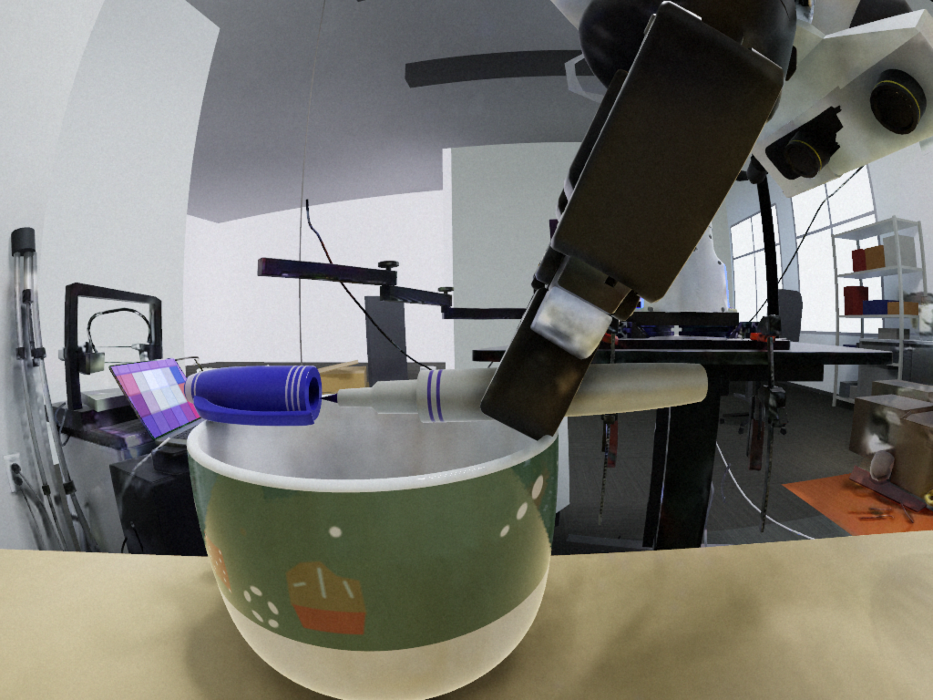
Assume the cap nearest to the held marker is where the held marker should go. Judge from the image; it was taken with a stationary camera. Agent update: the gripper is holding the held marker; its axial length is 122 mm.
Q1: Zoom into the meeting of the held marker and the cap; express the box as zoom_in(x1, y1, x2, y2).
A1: zoom_in(290, 330, 400, 440)
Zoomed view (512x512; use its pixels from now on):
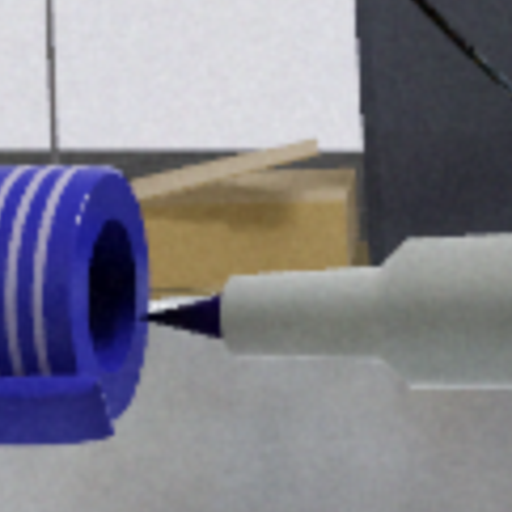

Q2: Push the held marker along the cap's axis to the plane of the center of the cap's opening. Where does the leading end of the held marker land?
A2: [110, 316]

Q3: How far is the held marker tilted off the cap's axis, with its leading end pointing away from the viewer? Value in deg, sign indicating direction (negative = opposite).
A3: 8

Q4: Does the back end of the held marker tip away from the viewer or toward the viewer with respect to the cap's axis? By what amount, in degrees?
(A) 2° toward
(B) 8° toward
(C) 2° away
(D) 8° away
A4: B

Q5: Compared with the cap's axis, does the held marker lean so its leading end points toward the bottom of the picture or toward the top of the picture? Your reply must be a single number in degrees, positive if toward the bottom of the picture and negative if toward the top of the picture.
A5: 2

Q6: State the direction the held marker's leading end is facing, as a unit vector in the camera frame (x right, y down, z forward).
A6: [-0.99, 0.05, 0.11]

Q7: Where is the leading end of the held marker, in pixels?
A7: [133, 317]

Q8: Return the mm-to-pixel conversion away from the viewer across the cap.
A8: 4.5

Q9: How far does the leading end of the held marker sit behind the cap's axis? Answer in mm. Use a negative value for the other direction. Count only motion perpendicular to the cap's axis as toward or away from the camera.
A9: -0.4

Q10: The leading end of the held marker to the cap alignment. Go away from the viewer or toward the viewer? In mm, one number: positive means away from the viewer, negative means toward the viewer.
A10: 0.4

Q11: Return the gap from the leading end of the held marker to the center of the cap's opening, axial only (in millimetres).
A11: 1.8

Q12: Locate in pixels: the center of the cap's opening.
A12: [112, 296]
